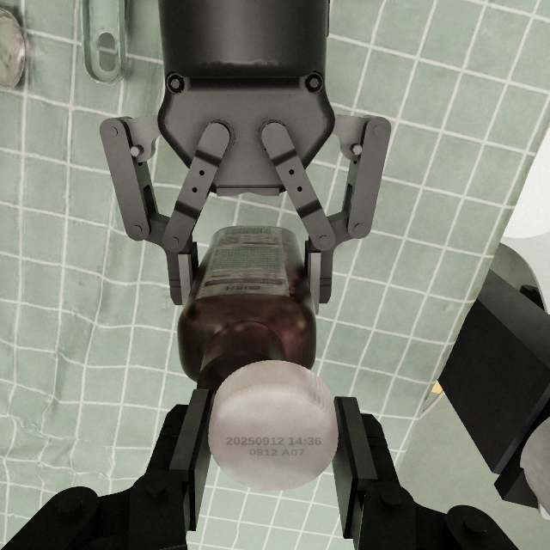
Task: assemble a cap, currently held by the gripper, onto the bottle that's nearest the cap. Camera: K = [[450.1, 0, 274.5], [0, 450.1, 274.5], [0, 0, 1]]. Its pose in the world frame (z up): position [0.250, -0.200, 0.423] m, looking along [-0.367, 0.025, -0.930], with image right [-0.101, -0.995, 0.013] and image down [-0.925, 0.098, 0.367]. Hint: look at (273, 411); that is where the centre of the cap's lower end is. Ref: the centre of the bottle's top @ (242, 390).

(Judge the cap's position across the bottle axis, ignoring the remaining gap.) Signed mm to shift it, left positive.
11.2 mm
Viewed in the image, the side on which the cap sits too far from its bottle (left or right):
Right
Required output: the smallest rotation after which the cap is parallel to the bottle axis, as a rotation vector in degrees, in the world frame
[1, 0, 0]
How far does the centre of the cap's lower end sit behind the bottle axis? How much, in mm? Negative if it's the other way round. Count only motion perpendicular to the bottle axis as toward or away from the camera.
-2.6
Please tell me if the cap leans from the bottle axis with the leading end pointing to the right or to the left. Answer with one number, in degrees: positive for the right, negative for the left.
1
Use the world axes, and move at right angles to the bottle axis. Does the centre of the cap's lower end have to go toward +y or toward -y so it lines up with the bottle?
+y
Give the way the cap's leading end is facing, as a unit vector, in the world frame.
[0.00, -0.02, -1.00]
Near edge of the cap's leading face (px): (276, 359)
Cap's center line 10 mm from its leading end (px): (273, 431)
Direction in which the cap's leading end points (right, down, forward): [0.01, -0.37, 0.93]
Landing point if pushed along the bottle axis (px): (273, 386)
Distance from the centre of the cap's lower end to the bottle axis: 11.5 mm
